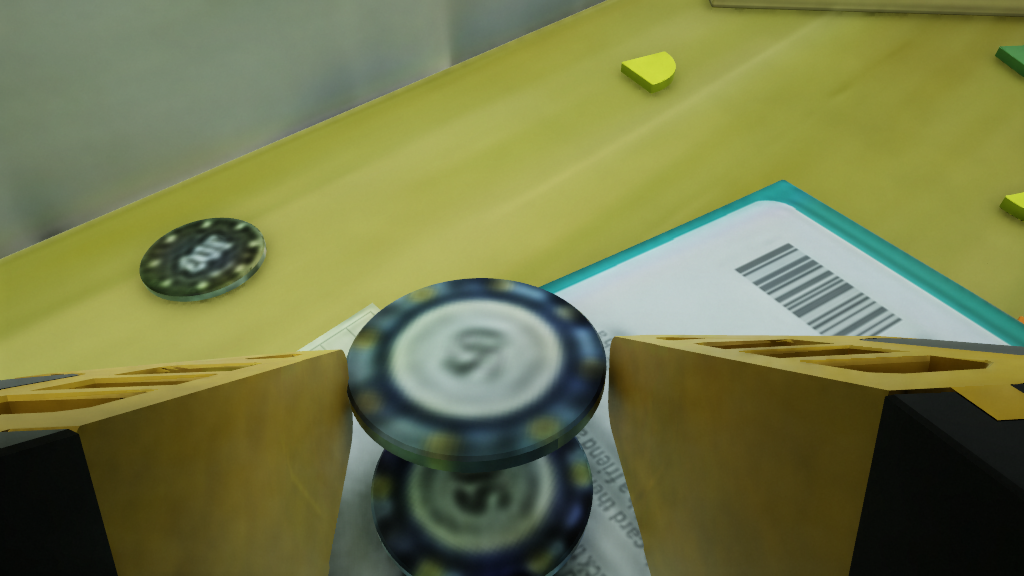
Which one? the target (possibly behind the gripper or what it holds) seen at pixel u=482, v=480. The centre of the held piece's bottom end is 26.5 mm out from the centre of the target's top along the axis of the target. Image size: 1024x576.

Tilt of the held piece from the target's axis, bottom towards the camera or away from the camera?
Towards
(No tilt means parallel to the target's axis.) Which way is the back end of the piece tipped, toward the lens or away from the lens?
Away from the lens
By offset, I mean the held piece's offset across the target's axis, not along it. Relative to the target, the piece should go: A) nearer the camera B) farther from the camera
A
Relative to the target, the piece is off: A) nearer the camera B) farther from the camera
B
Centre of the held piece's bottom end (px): (476, 368)
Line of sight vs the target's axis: 30°
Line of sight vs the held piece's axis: 46°
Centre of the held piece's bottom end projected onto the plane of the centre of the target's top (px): (483, 459)
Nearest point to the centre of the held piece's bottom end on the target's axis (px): (474, 390)
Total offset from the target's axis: 4.2 mm
